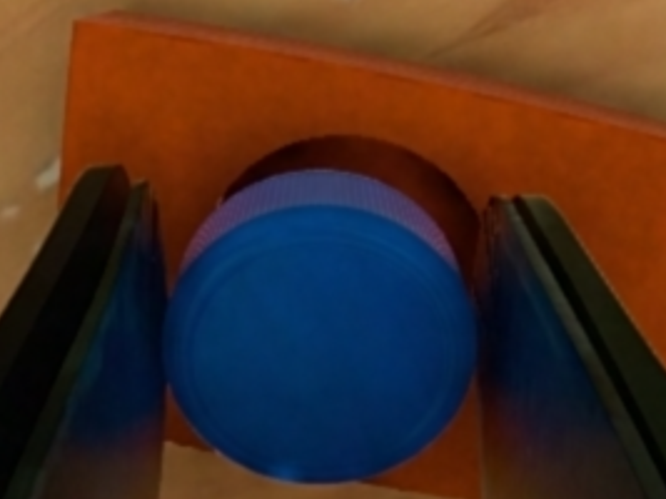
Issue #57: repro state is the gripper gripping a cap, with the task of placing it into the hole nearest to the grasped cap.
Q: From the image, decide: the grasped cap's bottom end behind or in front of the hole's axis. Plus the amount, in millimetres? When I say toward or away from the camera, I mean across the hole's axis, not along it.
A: 2 mm in front
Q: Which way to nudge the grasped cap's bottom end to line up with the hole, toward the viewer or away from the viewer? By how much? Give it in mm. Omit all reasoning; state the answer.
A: 2 mm away
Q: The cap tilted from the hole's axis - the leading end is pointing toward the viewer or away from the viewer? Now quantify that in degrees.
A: 0.9° away
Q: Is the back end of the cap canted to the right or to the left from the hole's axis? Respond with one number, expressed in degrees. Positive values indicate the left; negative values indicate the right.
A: -5.0
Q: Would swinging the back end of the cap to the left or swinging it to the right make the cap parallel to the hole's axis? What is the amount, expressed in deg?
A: 5.0° left
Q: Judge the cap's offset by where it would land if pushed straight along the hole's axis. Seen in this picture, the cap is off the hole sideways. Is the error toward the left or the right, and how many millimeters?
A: Toward the left, 2 mm
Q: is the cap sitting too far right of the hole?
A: no
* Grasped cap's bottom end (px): [319, 309]
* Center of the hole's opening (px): [344, 278]
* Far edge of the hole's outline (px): [323, 400]
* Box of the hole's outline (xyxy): [201, 135, 490, 402]
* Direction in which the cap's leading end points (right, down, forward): [0.03, -0.35, 0.93]
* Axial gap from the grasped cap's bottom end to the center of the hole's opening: 14 mm
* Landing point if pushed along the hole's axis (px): [329, 258]
